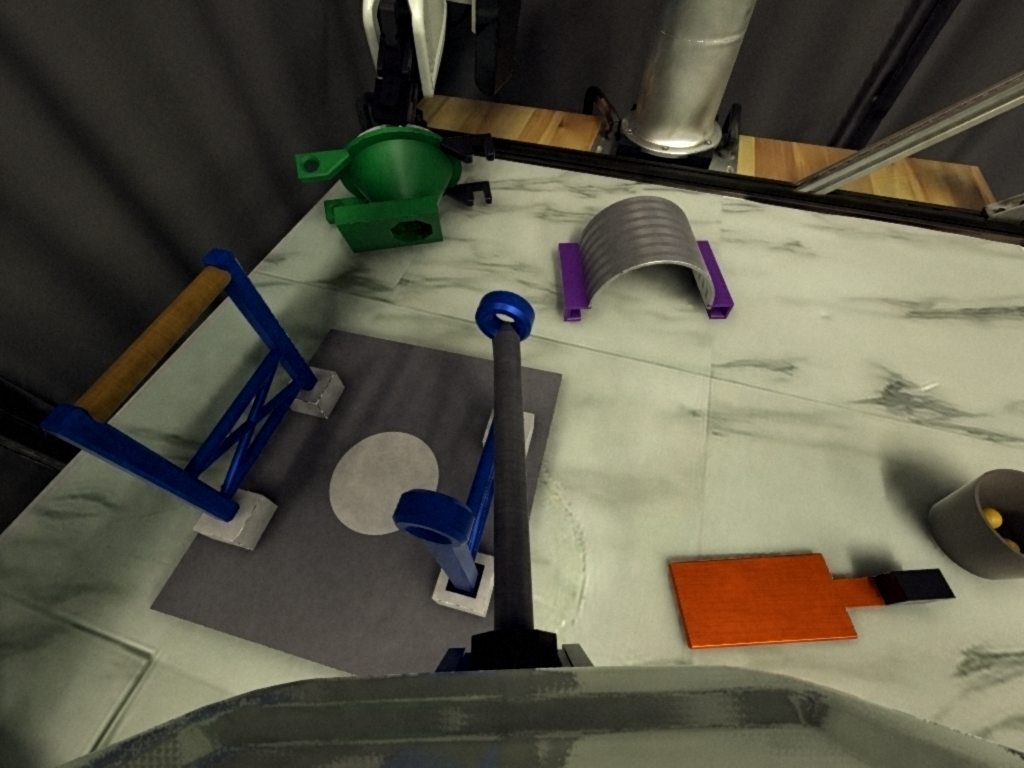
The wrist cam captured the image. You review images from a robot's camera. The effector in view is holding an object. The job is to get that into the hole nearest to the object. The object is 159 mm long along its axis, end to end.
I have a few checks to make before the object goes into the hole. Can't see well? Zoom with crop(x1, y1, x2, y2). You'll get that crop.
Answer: crop(460, 290, 570, 400)
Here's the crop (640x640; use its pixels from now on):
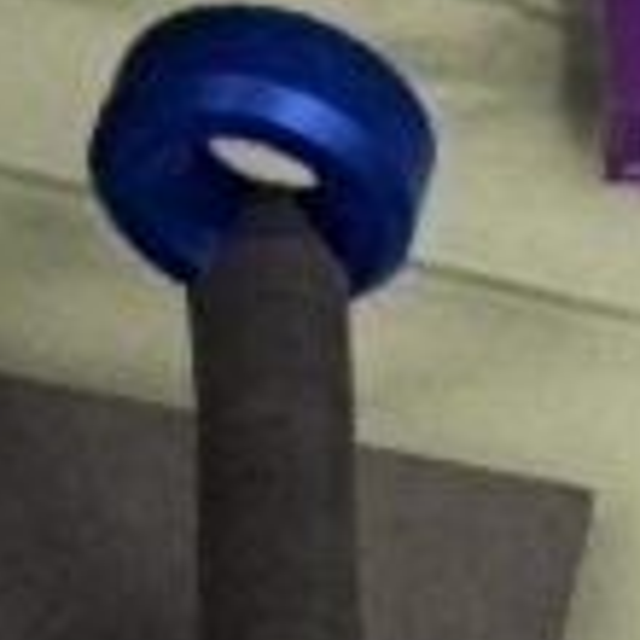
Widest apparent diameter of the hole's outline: 200 px
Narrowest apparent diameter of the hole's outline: 128 px
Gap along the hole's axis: 1.7 mm
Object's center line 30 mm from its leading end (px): (277, 501)
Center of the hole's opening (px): (243, 215)

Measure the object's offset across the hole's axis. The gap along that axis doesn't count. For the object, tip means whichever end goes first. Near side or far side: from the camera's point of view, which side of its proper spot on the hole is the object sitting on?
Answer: Near side

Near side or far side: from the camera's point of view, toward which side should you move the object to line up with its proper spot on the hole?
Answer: Far side
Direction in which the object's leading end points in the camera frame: [-0.03, -0.81, 0.58]

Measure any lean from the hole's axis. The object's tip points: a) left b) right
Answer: a
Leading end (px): (270, 202)
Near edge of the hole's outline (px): (265, 151)
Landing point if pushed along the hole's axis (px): (275, 186)

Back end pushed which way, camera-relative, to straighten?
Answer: Away from the camera.
